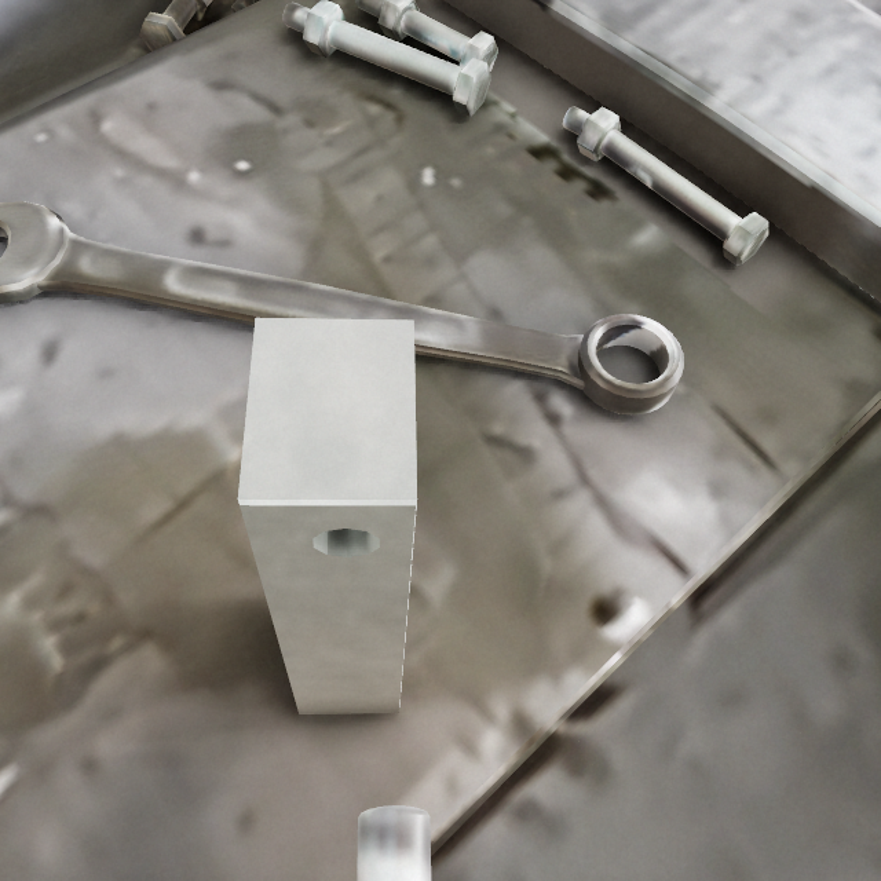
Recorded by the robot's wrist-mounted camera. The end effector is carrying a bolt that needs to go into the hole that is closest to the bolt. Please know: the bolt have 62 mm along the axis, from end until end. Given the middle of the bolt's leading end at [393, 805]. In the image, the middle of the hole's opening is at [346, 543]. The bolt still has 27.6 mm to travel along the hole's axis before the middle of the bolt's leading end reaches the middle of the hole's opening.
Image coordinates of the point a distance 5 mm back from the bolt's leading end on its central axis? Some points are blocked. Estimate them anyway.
[393, 869]

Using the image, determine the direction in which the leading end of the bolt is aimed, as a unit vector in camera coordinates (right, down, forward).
[-0.02, -0.90, 0.44]

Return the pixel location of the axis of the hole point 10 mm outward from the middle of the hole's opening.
[343, 632]

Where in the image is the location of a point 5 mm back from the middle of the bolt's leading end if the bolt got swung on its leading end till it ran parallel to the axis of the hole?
[394, 868]

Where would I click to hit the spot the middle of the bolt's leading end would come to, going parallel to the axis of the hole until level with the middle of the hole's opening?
[393, 520]

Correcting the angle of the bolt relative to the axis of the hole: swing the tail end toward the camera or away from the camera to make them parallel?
toward

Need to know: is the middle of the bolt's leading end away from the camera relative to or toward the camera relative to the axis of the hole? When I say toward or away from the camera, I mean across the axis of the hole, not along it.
toward

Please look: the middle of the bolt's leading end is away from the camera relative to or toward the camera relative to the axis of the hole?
toward

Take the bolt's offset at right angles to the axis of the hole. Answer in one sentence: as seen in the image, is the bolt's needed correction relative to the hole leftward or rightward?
Its needed correction is leftward.
